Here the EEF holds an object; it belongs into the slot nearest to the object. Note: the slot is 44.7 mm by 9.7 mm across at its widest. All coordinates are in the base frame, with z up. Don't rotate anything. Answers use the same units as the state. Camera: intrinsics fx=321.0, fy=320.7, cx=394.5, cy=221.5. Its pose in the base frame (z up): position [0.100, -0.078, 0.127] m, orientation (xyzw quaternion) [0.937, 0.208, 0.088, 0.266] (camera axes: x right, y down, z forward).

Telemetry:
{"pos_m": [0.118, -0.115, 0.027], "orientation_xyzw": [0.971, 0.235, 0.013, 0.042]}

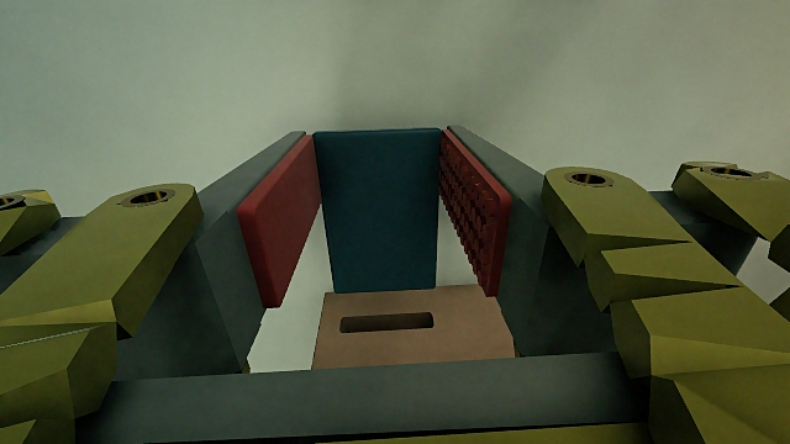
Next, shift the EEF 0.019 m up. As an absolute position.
[0.118, -0.115, 0.046]
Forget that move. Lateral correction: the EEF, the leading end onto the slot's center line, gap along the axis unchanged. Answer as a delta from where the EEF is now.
[0.000, 0.000, -0.010]
